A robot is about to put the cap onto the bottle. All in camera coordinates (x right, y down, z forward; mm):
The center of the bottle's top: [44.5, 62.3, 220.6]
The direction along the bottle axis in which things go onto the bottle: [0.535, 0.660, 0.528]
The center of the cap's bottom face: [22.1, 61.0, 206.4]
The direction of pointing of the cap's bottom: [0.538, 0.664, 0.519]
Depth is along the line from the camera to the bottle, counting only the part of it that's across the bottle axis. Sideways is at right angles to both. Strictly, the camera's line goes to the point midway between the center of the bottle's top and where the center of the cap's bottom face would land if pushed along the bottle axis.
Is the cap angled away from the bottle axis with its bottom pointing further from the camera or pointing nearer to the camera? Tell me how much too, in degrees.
1 degree nearer

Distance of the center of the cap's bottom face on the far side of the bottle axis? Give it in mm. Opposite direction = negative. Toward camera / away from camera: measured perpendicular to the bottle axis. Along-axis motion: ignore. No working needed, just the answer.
-2.6

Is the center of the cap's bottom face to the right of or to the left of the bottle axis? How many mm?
16.9 mm left
